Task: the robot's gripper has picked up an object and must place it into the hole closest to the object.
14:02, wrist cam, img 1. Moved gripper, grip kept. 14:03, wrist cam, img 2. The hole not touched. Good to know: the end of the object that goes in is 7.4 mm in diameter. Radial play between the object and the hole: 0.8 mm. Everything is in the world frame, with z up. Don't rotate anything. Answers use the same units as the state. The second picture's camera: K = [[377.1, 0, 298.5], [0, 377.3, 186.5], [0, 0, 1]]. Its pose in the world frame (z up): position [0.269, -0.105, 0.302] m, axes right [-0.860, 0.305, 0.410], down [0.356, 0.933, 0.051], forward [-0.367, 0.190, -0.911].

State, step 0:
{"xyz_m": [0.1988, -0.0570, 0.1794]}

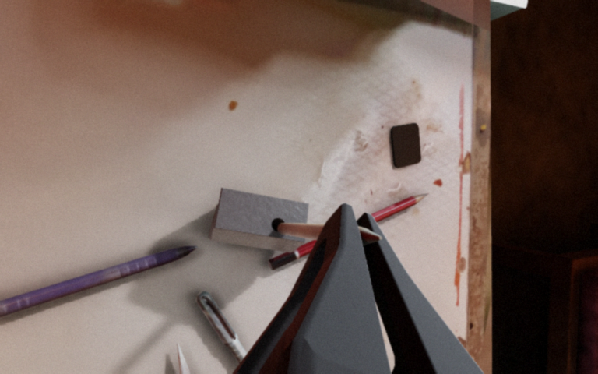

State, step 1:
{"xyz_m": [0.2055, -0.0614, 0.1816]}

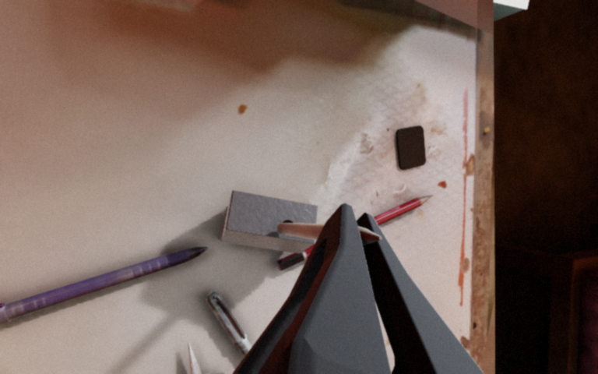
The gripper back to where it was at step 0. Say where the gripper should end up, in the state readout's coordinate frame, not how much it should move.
[0.1988, -0.0570, 0.1794]
